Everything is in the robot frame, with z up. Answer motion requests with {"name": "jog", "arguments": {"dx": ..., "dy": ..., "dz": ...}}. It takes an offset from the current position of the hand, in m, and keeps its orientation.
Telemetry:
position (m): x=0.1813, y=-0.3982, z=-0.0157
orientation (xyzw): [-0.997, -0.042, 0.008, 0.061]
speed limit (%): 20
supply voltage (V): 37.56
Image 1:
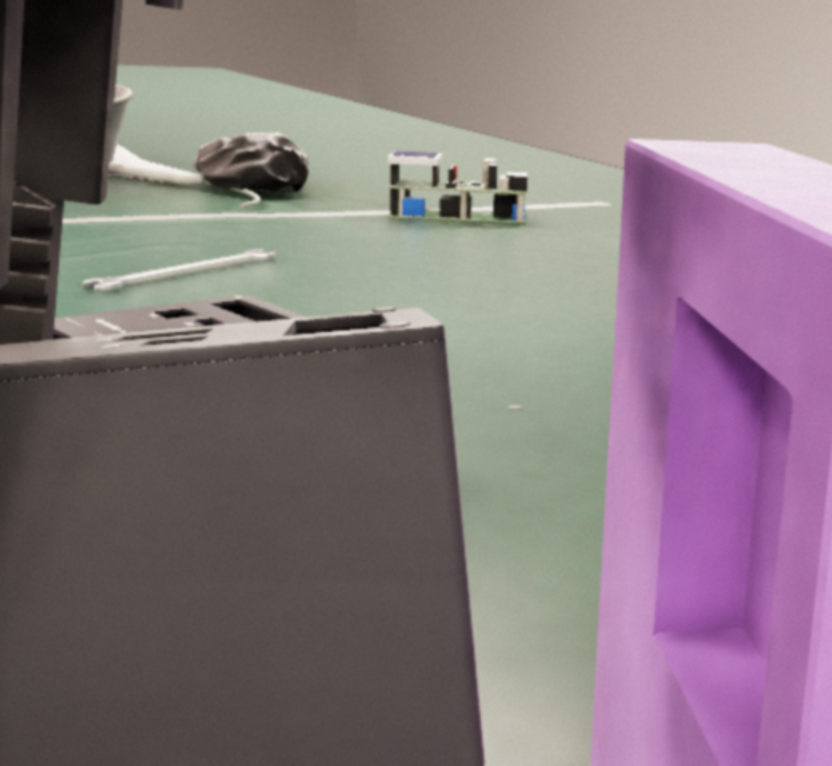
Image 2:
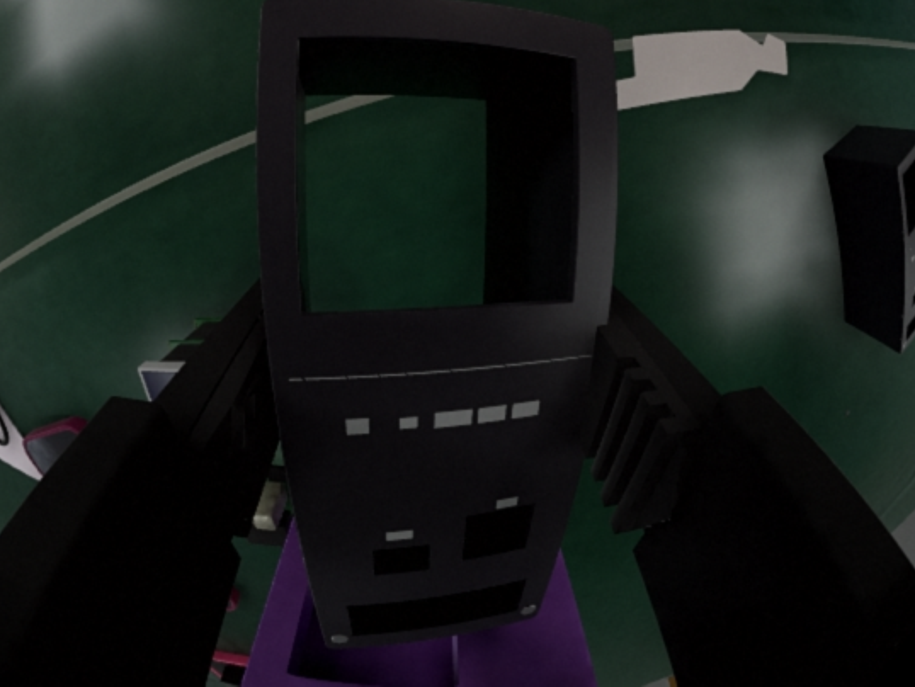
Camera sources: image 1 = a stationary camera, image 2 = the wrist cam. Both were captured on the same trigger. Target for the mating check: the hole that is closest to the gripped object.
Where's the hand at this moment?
x=0.1813, y=-0.3982, z=-0.0157
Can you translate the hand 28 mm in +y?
{"name": "jog", "arguments": {"dx": 0.0000, "dy": 0.0280, "dz": 0.0000}}
